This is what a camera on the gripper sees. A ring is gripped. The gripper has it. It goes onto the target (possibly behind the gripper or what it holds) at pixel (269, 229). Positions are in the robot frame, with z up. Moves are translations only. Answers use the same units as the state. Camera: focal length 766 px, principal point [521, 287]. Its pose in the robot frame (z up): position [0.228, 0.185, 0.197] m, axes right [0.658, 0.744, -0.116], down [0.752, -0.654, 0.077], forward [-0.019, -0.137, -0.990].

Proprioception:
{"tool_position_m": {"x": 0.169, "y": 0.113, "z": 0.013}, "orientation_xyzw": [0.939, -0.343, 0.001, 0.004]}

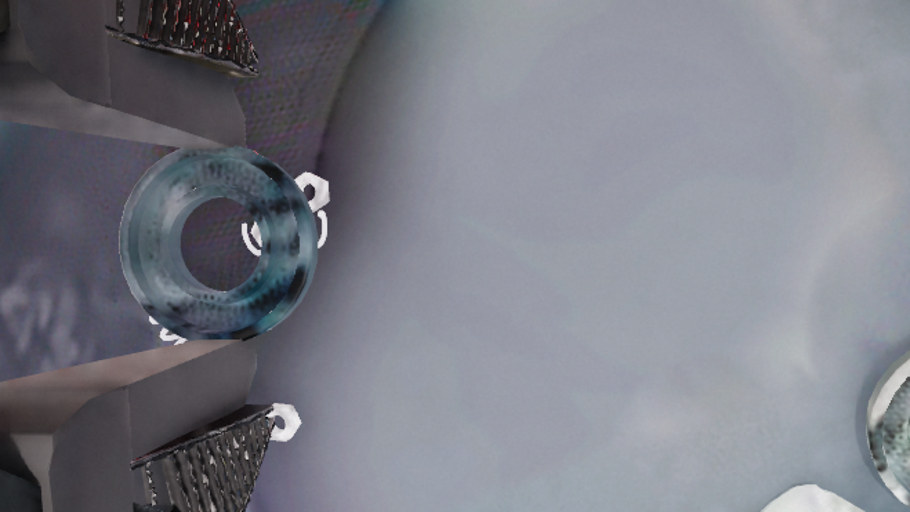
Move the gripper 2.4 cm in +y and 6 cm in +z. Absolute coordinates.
{"x": 0.169, "y": 0.137, "z": 0.073}

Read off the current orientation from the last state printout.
[0.939, -0.343, 0.001, 0.004]

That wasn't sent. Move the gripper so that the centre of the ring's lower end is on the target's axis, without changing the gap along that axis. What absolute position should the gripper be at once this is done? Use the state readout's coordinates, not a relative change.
{"x": 0.172, "y": 0.122, "z": 0.013}
